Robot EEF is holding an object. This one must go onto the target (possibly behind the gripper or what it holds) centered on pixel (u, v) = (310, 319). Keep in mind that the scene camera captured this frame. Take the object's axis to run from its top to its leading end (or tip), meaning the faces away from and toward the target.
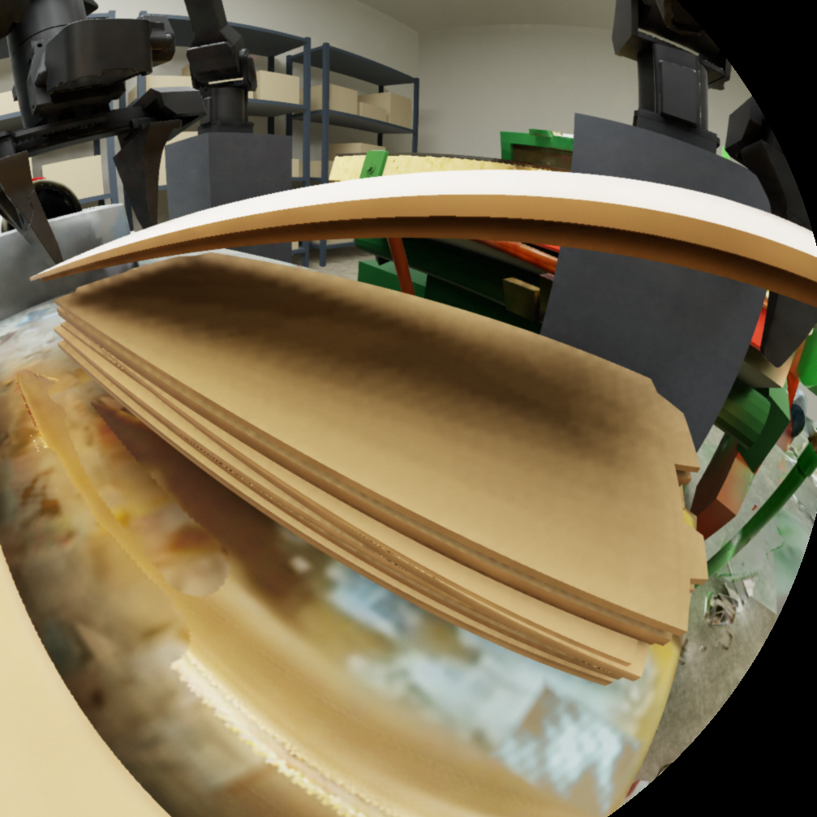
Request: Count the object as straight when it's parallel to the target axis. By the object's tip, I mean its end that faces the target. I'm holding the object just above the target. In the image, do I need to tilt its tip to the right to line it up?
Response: No

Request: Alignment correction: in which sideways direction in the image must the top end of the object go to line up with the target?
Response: Right

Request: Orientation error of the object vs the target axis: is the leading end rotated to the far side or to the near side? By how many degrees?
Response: 1 degree to the near side

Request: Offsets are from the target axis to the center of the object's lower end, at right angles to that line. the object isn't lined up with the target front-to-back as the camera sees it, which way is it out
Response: forward, toward the camera

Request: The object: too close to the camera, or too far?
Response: Too close

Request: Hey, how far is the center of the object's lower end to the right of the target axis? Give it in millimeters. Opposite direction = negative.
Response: -0.5
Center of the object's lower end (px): (311, 204)
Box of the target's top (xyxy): [48, 250, 729, 646]
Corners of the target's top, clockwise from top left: (48, 296), (201, 250), (673, 387), (729, 646)
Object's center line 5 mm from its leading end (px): (308, 190)
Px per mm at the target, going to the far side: 1.0
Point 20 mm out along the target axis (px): (311, 269)
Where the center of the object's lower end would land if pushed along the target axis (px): (309, 328)
